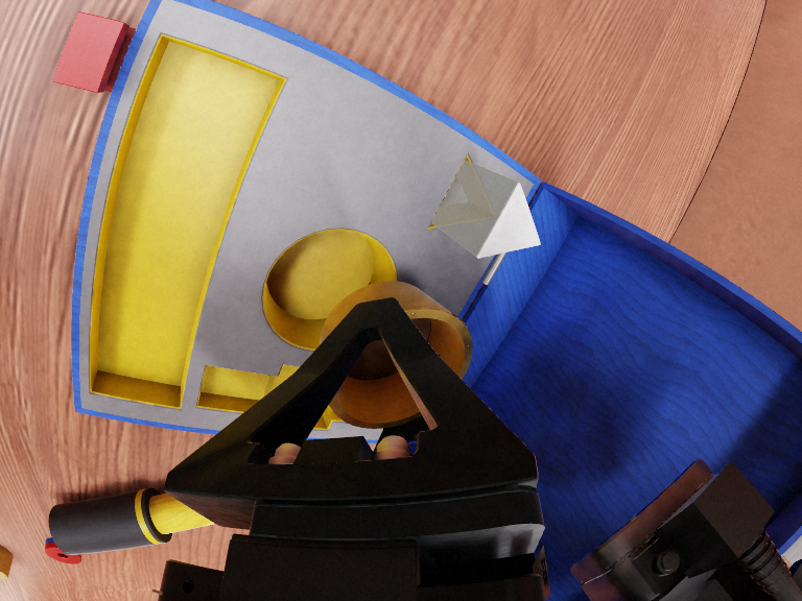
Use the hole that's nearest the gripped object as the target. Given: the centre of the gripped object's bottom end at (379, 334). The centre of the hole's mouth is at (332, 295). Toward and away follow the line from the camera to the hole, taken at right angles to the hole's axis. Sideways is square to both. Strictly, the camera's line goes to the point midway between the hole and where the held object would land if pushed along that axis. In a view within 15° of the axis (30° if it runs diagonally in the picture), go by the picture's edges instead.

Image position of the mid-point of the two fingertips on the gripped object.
(395, 362)
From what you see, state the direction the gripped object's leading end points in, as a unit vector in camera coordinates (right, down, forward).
[-0.38, -0.52, 0.76]
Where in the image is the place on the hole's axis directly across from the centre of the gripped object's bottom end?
(344, 318)
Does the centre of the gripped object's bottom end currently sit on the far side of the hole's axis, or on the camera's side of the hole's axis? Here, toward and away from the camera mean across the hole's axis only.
far side
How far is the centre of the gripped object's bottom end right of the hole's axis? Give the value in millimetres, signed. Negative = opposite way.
8.7
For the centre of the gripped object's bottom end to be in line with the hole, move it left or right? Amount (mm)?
left, 8.7 mm
